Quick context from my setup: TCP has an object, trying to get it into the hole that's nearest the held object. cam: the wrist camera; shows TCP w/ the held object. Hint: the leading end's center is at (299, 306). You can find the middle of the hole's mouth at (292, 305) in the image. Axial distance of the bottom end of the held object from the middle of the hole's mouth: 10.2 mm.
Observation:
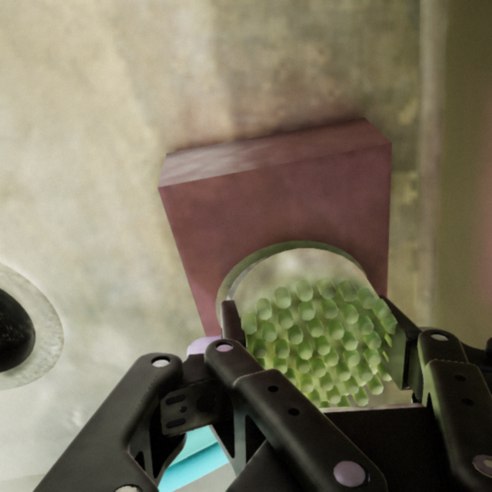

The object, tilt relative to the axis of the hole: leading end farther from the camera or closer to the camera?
Farther

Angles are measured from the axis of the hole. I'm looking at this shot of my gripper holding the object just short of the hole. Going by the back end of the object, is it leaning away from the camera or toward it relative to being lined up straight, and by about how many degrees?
Toward the camera, 6.8°

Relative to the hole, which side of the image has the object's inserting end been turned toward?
Left

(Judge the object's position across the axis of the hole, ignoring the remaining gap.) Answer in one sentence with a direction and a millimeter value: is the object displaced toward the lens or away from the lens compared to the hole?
It is displaced 8.1 mm toward the lens.
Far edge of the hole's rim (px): (304, 349)
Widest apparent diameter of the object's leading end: 134 px
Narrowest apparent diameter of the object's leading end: 108 px
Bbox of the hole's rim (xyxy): [225, 249, 359, 351]
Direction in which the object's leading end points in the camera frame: [-0.07, -0.45, 0.89]
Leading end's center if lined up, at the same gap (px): (296, 320)
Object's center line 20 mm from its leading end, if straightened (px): (308, 340)
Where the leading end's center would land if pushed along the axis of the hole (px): (295, 291)
